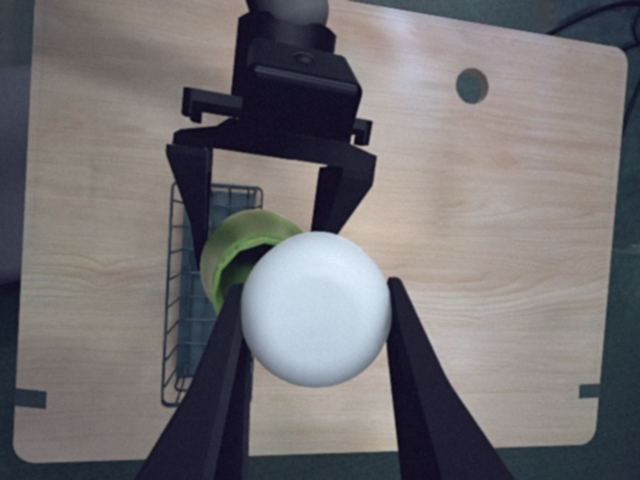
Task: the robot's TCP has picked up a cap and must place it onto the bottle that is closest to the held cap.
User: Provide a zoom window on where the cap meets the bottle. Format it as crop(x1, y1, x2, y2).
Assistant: crop(210, 180, 500, 470)
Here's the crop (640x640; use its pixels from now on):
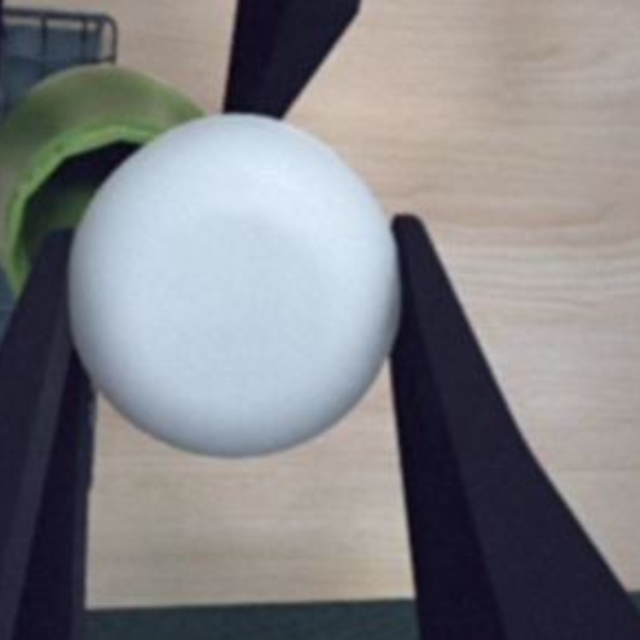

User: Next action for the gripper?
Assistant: Tilt the cap's back end 10 deg to the right and 2 deg toward the top of the picture, pivoting on its leading end. Move the cap 15.8 mm to the left. Then push it straight on.
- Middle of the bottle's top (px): (126, 250)
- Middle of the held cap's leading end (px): (235, 258)
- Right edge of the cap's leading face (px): (379, 258)
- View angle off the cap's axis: 12 deg
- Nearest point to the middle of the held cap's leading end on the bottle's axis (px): (129, 260)
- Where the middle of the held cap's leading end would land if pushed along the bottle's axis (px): (225, 248)
